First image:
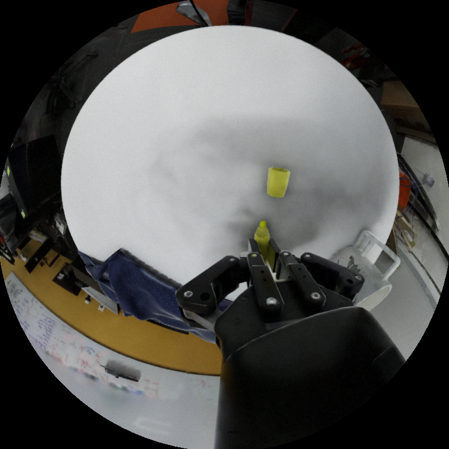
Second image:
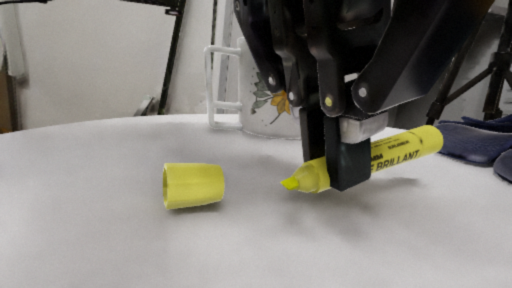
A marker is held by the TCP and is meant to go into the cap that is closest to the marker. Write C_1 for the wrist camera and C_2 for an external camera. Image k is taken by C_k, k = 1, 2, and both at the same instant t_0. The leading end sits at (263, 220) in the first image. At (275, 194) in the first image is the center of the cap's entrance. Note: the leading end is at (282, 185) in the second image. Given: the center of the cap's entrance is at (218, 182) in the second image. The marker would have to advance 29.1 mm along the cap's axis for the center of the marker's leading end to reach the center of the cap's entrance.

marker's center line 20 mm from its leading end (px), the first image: (262, 237)
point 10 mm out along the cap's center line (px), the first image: (273, 203)
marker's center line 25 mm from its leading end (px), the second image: (323, 172)
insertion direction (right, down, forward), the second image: [-0.91, 0.01, -0.41]
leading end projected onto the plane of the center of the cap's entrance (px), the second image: (223, 189)
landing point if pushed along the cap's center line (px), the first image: (268, 193)

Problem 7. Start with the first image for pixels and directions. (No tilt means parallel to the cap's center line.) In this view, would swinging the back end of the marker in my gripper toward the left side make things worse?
No

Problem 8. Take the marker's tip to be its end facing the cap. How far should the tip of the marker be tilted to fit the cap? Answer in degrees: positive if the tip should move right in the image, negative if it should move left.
+7°

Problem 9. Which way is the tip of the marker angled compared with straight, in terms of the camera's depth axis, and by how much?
Away from the camera, 9°

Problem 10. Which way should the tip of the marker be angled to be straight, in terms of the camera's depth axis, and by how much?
Toward the camera, 9°

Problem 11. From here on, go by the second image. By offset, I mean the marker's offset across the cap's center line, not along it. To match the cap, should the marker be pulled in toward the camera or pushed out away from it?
Pushed out

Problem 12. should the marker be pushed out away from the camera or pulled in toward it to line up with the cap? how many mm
pushed out away from the camera, 5.8 mm
